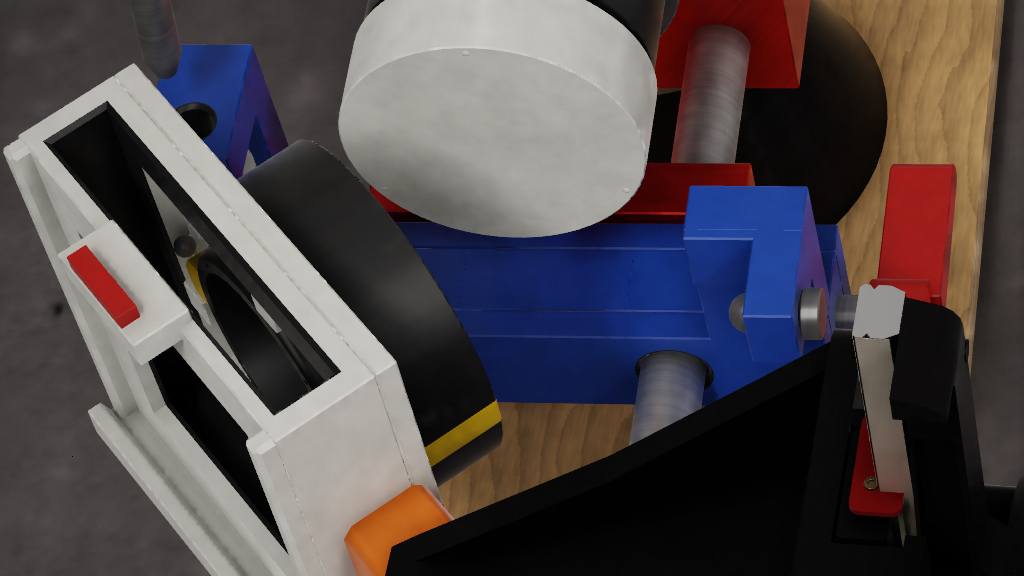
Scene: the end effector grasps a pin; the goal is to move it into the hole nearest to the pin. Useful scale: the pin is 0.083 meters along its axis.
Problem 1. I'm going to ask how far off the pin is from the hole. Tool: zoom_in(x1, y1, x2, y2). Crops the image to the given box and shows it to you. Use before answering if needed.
zoom_in(60, 0, 250, 190)
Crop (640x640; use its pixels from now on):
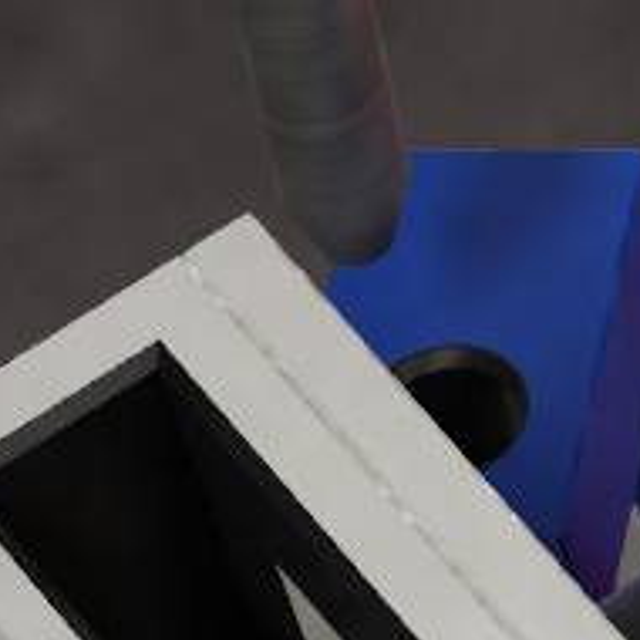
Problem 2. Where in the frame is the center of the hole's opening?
(441, 416)
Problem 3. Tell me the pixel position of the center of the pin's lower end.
(356, 238)
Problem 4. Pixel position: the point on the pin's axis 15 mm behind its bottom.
(315, 54)
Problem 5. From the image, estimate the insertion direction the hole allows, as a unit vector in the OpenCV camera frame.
[0.17, 0.59, 0.79]
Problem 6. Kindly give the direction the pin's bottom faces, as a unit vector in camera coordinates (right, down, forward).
[0.07, 0.58, 0.81]
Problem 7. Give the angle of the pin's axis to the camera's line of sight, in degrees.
40°
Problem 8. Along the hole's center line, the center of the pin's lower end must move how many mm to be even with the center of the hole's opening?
11.9 mm
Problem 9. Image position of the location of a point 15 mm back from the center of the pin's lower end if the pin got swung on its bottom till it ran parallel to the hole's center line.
(286, 52)
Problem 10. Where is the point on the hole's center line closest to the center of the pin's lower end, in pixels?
(387, 272)
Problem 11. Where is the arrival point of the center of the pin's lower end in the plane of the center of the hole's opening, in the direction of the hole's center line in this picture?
(411, 381)
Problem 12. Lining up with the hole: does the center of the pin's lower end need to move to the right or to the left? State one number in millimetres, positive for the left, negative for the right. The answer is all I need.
-0.9
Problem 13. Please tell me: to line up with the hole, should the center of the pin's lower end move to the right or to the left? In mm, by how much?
Right, 0.9 mm
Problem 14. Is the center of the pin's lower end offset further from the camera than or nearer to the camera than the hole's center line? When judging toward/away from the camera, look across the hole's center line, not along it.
Further
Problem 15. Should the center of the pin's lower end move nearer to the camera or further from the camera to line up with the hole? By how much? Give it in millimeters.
Nearer, 3.0 mm
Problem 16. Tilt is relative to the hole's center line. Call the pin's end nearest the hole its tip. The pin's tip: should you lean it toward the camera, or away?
toward
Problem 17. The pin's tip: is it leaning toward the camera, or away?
away
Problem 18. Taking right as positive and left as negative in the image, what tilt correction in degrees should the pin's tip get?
5°
